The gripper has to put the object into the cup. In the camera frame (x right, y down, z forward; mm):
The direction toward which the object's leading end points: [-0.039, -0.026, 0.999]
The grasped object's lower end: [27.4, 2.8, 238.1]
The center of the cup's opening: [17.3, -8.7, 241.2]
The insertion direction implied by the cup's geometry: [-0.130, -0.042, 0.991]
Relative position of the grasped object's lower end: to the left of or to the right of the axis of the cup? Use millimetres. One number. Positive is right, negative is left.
9.5
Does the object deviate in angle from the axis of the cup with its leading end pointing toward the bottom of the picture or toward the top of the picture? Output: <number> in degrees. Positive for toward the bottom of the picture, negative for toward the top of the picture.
1
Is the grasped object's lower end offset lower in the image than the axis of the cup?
Yes
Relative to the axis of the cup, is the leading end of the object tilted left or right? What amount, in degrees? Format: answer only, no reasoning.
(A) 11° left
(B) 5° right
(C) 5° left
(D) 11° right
B
